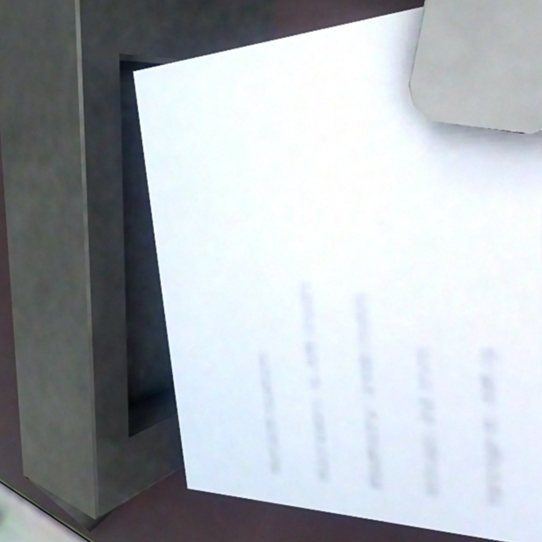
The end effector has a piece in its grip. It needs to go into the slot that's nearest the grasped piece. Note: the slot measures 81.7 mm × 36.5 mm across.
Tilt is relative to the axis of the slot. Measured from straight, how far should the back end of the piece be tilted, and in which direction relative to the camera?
9°, toward the camera
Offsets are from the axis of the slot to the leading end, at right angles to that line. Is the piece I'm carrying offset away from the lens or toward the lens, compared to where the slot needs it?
It's offset toward the lens.
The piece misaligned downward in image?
Yes
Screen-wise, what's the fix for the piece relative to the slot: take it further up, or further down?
Take it further up on the screen.
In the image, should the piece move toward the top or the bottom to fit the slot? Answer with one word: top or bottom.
top
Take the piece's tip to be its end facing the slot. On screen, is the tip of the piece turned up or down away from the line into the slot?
down
